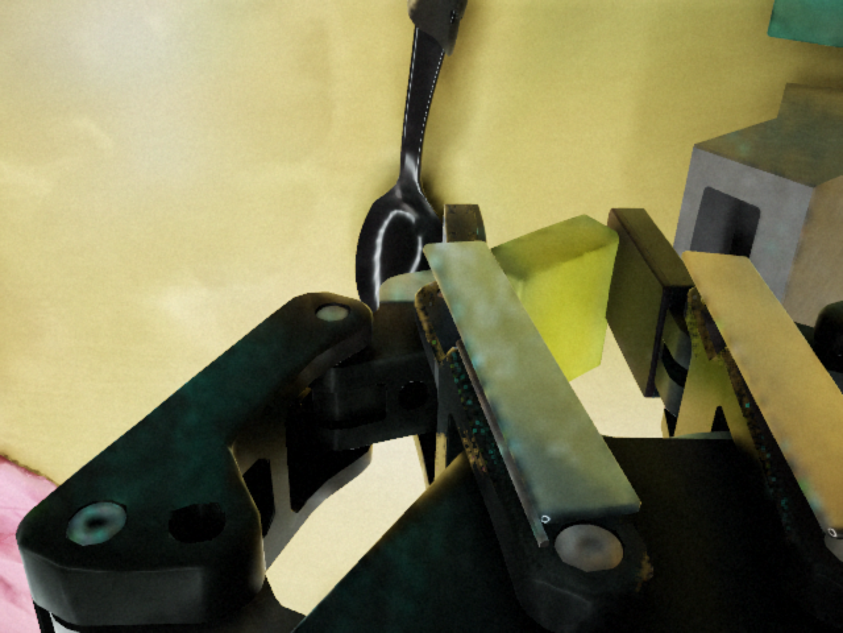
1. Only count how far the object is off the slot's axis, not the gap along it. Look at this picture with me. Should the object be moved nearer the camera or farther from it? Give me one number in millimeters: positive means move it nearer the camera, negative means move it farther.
+7.6 mm
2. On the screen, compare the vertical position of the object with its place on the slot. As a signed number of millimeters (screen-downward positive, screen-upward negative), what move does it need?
+6.6 mm
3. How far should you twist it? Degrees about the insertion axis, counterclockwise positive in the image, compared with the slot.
+2
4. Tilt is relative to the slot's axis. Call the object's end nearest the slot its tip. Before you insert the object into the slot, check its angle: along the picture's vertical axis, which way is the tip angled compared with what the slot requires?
Up
